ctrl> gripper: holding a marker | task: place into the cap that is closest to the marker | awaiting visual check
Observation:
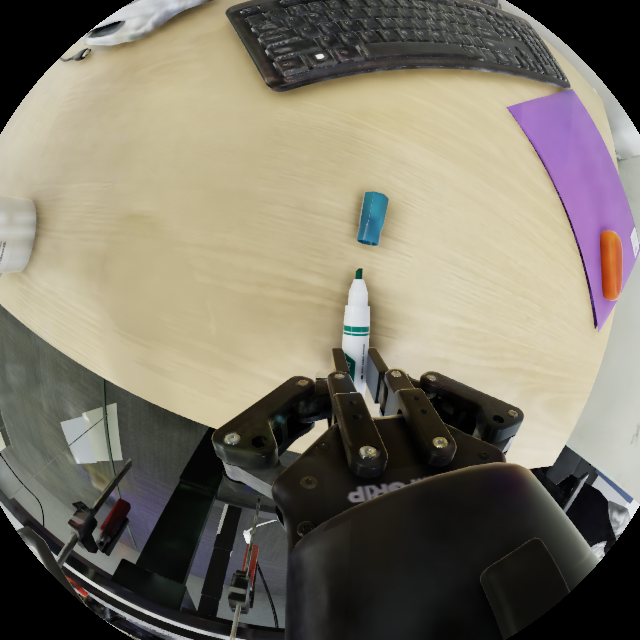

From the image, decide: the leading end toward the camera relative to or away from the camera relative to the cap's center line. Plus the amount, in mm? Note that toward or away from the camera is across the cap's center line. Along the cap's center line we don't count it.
Unclear from this view: somewhere between 4.0 mm toward and 11.0 mm away. A closer look or another angle would help.

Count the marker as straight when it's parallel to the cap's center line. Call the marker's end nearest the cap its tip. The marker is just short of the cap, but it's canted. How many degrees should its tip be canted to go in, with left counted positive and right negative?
-9.6°

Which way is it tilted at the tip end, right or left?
left

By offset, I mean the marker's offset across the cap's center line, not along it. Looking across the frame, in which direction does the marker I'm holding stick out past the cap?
To the left.

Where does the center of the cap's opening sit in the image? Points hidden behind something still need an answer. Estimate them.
[367, 242]

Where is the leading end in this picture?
[359, 267]

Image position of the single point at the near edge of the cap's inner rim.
[367, 240]

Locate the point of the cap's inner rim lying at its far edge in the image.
[367, 244]

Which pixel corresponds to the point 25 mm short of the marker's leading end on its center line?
[358, 306]

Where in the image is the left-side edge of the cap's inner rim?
[357, 240]

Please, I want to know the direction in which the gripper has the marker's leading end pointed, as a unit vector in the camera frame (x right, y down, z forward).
[0.04, -0.99, -0.12]

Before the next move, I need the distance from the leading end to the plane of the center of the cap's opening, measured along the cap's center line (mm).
17.0

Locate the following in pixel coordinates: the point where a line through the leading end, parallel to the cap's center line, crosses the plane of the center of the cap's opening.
[364, 242]

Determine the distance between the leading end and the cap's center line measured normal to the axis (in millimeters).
2.4
